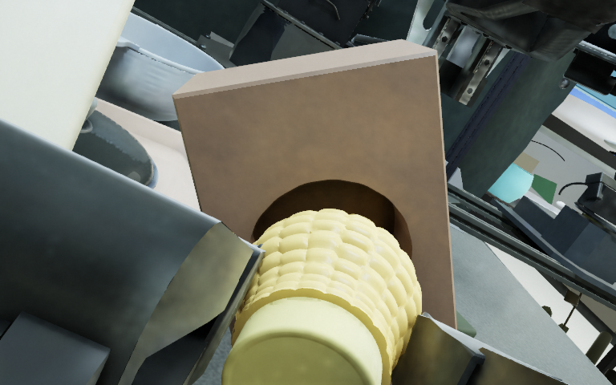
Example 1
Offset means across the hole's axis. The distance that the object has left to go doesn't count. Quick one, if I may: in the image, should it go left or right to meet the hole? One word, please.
right

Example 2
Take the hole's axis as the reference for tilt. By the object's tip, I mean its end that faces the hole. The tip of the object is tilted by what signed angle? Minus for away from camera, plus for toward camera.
-2.7°

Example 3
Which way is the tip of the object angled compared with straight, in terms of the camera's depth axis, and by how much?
Away from the camera, 2.7°

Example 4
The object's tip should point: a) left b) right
a

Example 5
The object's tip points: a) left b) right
b

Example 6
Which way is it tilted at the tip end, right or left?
right
